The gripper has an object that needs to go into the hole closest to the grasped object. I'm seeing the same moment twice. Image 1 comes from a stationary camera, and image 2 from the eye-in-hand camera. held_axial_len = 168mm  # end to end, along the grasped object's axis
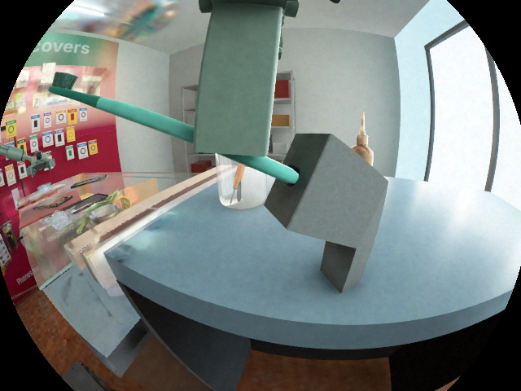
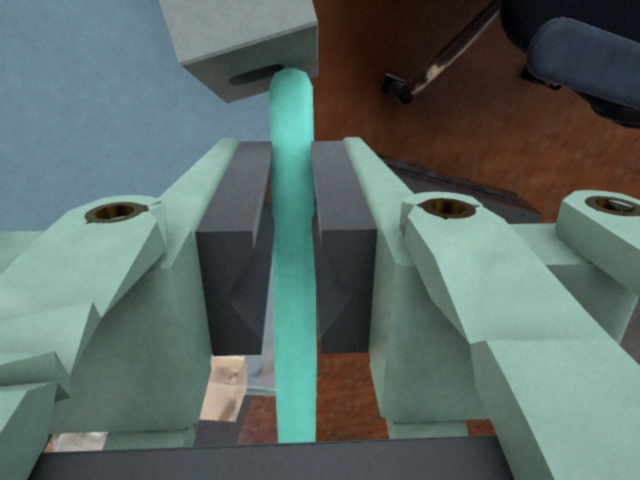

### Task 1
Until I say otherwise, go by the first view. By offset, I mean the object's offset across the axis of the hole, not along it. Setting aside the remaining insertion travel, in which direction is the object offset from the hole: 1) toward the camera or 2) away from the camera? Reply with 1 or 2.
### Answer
1
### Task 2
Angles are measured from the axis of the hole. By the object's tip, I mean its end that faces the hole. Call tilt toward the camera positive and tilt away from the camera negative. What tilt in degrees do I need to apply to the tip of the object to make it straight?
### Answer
-16°
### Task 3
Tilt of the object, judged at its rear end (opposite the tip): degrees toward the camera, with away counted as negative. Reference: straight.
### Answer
-16°
